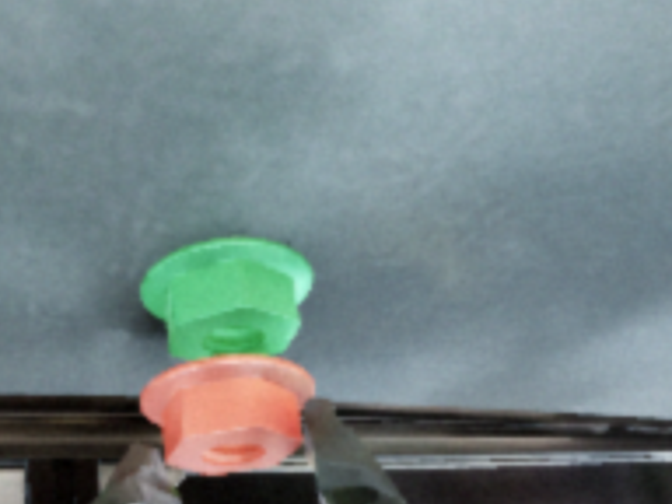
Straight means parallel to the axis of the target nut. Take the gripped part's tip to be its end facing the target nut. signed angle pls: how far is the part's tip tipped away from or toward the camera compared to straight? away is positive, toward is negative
+5°
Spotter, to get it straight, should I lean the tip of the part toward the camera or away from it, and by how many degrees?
Toward the camera, 5°
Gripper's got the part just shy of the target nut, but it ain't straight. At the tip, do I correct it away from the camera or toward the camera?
Toward
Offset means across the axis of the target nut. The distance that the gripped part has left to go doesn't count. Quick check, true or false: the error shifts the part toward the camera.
False
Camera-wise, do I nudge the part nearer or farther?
nearer
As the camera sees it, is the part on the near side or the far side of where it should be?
the far side
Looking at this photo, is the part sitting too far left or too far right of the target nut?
It's sitting too far left.
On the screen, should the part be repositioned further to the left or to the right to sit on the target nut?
It should be repositioned further to the right.
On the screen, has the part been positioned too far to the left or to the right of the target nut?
It has been positioned too far to the left.
